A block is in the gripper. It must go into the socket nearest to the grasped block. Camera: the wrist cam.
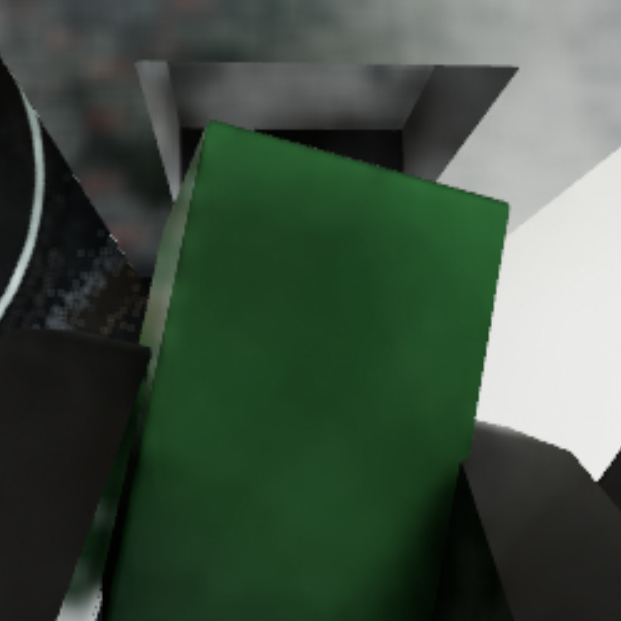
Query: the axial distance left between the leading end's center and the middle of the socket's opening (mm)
5.5 mm

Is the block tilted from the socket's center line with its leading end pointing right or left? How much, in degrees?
Right, 12 degrees

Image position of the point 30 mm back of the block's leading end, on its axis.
[246, 510]

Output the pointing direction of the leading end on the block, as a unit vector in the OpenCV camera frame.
[0.19, -0.98, 0.10]

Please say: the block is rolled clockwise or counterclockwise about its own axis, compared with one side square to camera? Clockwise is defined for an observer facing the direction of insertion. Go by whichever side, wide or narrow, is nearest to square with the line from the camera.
Clockwise

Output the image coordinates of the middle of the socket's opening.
[306, 164]

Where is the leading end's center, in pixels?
[303, 217]

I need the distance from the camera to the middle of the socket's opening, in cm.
8.2 cm

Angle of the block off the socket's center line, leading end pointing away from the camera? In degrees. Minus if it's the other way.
0

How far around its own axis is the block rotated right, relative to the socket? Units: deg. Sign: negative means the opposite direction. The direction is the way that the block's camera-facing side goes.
+11

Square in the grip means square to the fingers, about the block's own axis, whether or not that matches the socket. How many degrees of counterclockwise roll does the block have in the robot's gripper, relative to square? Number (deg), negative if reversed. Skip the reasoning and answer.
-7

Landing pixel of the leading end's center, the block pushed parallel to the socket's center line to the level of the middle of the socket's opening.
[302, 165]

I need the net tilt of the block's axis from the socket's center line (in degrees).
12 degrees
